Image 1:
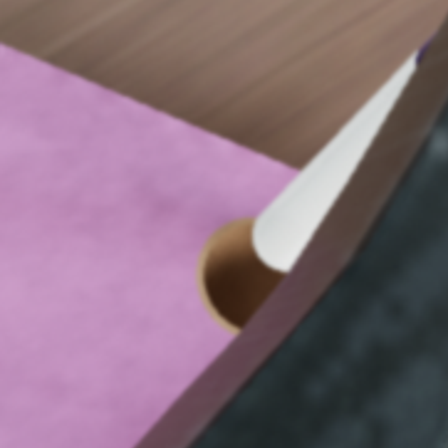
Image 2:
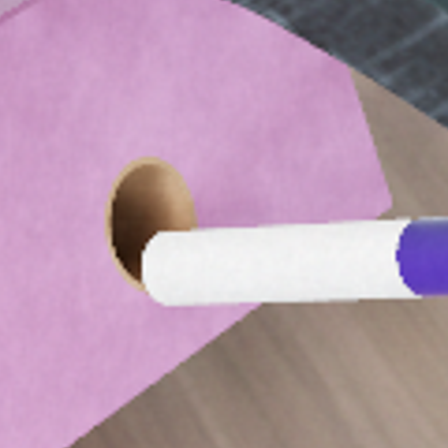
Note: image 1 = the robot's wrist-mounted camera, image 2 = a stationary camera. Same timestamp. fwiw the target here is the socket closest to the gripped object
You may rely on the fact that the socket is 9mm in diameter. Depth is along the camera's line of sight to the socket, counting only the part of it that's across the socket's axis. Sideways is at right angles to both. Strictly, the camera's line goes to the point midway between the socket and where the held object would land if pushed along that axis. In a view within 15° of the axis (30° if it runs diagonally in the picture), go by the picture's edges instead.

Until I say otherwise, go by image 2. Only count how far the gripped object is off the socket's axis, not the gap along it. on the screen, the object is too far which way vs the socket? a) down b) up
a
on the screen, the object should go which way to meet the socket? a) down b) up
b
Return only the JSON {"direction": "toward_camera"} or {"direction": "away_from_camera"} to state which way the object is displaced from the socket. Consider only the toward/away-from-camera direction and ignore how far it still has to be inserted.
{"direction": "away_from_camera"}
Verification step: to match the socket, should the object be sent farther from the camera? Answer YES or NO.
NO
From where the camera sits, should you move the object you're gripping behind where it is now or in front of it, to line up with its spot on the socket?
In front
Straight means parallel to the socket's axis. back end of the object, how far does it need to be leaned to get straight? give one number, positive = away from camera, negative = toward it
+5°
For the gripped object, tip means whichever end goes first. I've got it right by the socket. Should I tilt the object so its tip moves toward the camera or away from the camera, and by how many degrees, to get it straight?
Tip toward the camera, 5°
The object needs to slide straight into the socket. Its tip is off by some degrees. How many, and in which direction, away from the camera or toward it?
5 degrees, away from the camera.
